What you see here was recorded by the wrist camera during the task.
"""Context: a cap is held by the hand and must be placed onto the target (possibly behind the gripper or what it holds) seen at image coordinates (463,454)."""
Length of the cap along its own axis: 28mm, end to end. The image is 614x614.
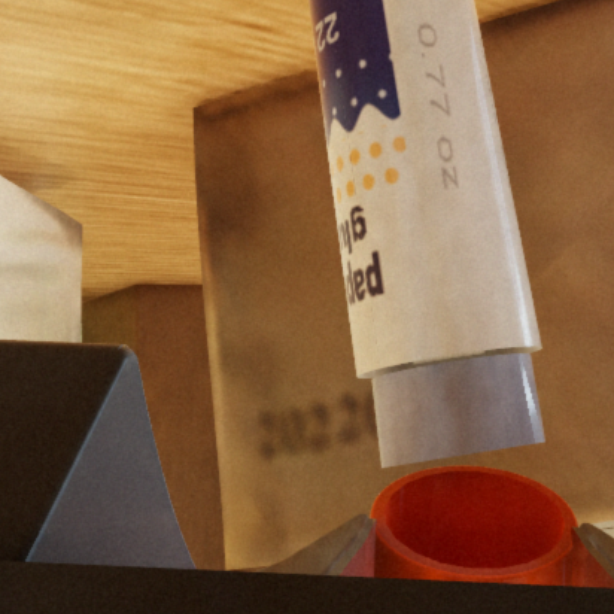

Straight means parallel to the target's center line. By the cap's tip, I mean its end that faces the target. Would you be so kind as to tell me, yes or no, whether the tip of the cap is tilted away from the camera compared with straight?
No

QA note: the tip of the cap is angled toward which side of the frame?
Right

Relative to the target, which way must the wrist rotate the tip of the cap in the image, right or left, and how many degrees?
Left, 11 degrees
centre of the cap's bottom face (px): (474, 515)
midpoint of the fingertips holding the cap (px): (462, 548)
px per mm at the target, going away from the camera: 0.0
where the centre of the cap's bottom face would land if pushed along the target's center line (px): (465, 454)
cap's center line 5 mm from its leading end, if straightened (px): (480, 559)
